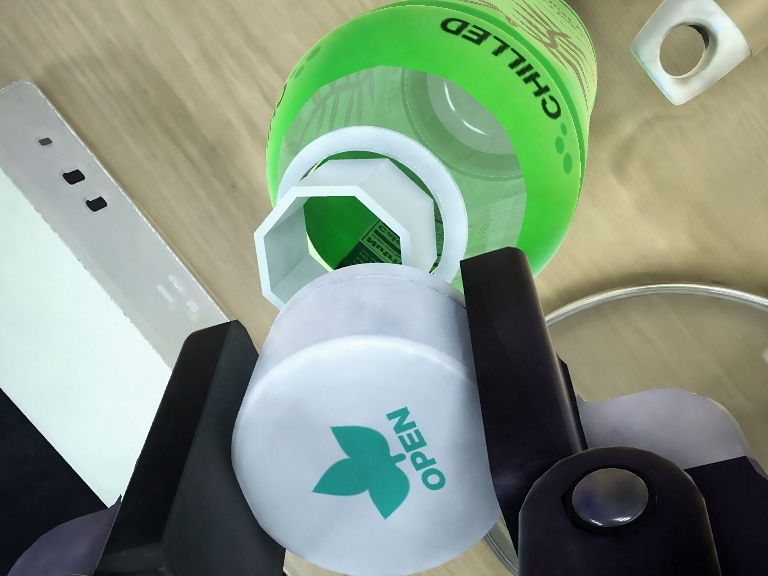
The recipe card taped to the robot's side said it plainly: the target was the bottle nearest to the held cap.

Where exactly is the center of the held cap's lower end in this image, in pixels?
[382, 371]
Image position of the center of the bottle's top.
[333, 265]
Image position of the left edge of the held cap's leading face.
[264, 369]
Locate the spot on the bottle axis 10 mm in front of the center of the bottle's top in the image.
[310, 290]
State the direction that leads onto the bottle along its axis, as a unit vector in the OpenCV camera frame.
[0.25, -0.36, 0.90]
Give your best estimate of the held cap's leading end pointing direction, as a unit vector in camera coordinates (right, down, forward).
[0.04, -0.38, 0.92]
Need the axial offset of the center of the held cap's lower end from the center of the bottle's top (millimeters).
15.0 mm
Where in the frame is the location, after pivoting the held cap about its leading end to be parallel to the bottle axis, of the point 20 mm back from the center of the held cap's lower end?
[334, 459]
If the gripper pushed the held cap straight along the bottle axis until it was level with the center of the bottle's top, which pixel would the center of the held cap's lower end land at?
[408, 323]
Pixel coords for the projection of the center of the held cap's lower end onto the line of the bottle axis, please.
[297, 305]
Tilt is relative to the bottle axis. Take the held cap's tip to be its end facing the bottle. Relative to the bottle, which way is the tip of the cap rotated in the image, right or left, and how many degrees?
Left, 12 degrees
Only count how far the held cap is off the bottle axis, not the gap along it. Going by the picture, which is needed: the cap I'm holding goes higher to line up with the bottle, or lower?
higher
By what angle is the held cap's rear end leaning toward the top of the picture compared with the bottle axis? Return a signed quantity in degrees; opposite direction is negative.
-1
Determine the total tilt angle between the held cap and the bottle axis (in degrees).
12°
